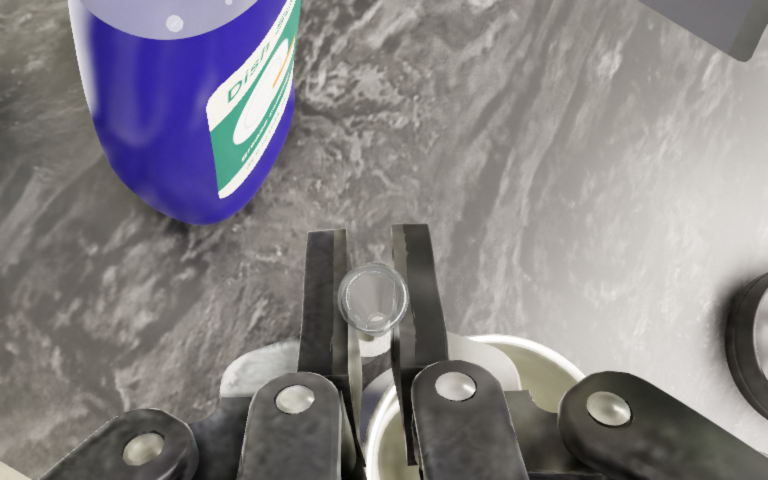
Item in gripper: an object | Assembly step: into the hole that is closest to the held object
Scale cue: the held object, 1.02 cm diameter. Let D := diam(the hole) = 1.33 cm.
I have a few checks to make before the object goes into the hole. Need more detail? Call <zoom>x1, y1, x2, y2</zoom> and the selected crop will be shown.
<zoom>320, 260, 420, 360</zoom>
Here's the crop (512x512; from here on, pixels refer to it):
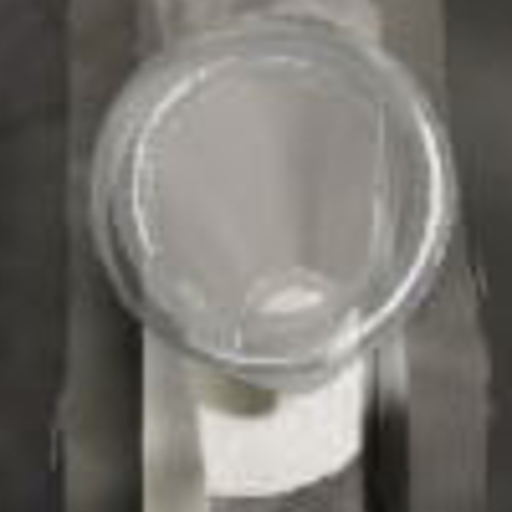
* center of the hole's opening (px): x=245, y=336
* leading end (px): x=295, y=331
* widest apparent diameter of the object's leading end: 128 px
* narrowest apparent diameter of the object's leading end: 126 px
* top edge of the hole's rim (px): x=246, y=254
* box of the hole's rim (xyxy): [164, 255, 326, 418]
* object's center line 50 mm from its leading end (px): x=293, y=317
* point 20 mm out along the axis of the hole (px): x=280, y=301
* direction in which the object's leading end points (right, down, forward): [0.00, 0.13, 0.99]
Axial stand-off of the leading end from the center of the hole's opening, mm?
Unclear when looking along the axis: about 0 to 27 mm. A look from the side would settle it.
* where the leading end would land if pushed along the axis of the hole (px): x=287, y=338
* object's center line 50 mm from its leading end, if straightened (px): x=402, y=232
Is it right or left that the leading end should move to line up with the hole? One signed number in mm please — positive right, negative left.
-3.4
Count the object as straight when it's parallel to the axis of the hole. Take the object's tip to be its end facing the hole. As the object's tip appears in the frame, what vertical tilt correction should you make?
Tip tilted down
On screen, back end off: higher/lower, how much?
Lower, 7°
